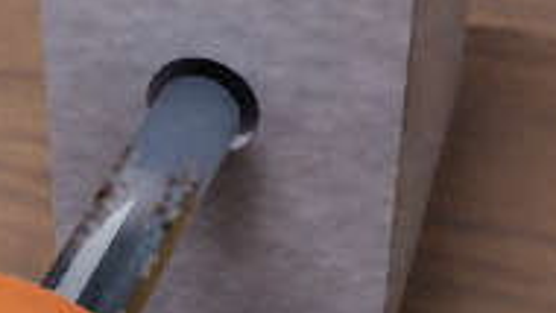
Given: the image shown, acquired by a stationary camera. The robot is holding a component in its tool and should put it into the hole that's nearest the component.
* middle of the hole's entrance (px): (202, 106)
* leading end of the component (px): (198, 112)
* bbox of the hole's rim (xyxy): [146, 57, 259, 153]
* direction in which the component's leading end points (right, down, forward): [0.36, -0.51, 0.78]
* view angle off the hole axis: 37.3 degrees
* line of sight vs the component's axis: 34.5 degrees
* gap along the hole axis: 2 mm
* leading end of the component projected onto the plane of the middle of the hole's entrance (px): (203, 103)
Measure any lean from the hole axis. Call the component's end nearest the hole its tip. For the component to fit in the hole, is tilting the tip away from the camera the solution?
No
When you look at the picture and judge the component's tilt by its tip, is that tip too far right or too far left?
The tip is too far right.
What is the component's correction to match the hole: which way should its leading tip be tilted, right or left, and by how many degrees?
Left, 2.5 degrees
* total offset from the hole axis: 0 mm
